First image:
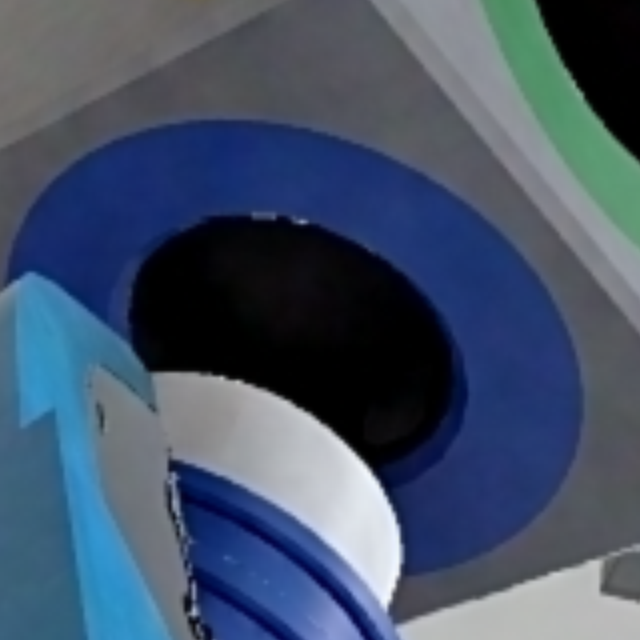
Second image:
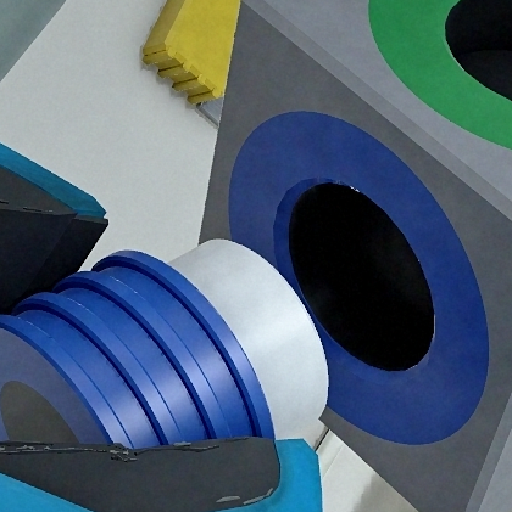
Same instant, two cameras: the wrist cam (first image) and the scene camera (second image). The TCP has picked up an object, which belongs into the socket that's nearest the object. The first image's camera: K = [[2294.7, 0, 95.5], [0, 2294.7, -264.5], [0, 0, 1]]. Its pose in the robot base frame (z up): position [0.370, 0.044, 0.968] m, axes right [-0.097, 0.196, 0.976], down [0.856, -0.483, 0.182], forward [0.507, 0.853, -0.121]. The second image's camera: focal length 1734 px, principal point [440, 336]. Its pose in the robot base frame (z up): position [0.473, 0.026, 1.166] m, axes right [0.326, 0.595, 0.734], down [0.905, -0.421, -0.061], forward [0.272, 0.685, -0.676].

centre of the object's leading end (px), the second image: [261, 331]
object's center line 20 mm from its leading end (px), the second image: [157, 392]
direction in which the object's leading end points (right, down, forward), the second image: [0.70, -0.45, 0.55]
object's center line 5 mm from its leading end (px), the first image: [215, 541]
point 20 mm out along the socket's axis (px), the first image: [232, 511]
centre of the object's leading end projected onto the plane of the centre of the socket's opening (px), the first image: [281, 356]
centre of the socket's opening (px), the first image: [284, 360]
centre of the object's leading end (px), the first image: [232, 500]
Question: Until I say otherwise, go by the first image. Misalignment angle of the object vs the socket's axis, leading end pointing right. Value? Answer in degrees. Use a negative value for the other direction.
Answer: +3.6
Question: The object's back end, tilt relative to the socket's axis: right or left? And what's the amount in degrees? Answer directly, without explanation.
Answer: 3.6° left
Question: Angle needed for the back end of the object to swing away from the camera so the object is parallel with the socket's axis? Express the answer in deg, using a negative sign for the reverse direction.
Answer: -2.1
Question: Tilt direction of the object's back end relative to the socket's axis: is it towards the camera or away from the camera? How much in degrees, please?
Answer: 2.1° away
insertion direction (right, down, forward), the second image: [0.67, -0.42, 0.61]
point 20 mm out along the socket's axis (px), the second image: [259, 335]
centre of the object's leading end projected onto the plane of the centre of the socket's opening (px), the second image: [349, 280]
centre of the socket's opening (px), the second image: [351, 282]
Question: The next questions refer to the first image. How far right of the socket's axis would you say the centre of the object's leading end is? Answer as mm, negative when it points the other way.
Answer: -0.3
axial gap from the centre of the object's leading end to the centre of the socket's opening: 19.0 mm
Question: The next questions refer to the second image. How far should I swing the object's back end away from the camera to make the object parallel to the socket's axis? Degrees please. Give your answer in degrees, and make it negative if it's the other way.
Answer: -4.1
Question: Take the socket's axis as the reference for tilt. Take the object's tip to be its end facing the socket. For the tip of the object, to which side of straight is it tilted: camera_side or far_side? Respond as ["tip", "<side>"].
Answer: ["tip", "camera_side"]
